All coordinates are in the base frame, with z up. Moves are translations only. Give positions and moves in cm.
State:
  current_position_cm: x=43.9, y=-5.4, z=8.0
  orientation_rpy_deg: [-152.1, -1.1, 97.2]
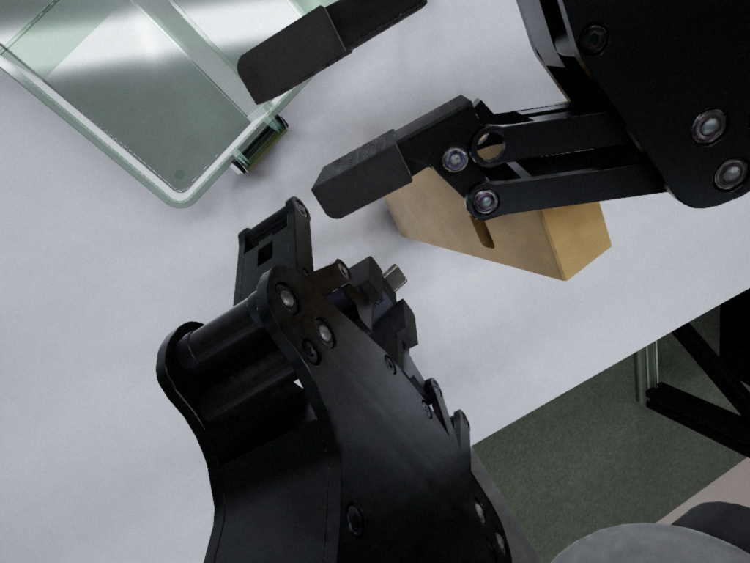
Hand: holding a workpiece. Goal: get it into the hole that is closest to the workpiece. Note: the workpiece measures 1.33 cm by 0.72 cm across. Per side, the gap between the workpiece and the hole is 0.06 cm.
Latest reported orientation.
[-152.1, -1.1, 97.2]
